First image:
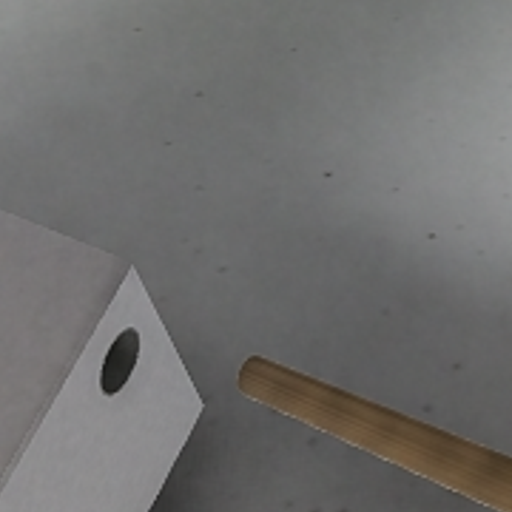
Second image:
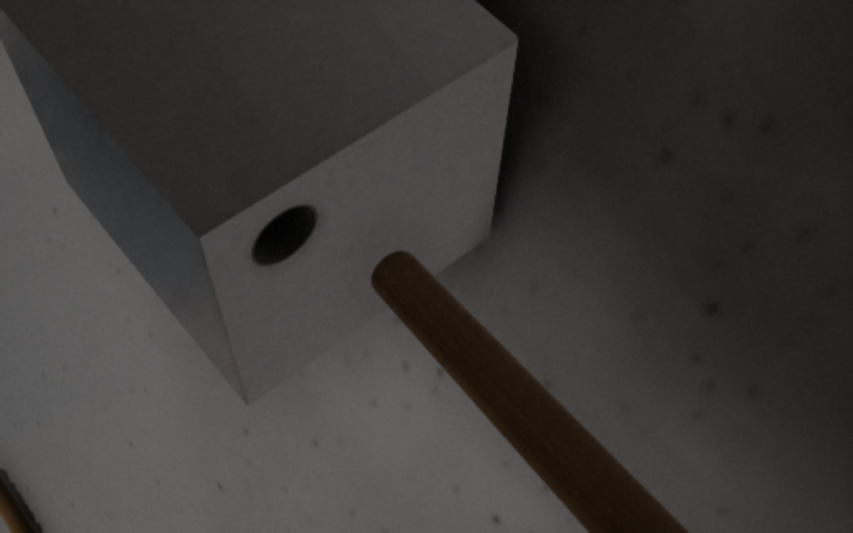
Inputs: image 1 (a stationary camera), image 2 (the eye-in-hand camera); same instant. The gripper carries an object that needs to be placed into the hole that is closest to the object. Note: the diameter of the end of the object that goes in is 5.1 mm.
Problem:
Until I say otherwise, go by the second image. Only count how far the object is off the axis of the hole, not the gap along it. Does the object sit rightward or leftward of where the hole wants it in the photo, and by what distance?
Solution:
Rightward, 4.6 mm
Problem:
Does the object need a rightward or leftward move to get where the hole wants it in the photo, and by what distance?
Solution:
Leftward, 4.6 mm
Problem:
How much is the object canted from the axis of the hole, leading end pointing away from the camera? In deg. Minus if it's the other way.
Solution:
-1
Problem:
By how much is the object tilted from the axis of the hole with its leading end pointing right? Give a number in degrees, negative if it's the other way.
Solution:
1
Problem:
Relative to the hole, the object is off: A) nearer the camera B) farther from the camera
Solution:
A
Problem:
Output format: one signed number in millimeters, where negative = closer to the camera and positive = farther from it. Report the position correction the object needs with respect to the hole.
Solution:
3.6
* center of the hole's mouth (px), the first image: [120, 362]
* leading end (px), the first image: [243, 371]
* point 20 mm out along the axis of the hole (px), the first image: [306, 440]
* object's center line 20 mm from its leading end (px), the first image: [426, 450]
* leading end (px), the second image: [386, 264]
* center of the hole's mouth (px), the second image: [285, 235]
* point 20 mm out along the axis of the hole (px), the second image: [431, 395]
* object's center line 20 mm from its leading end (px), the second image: [556, 445]
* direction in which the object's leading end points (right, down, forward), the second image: [-0.64, -0.67, 0.38]
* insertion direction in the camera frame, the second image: [-0.64, -0.66, 0.39]
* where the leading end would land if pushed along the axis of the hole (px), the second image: [309, 184]
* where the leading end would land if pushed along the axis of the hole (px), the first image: [151, 334]
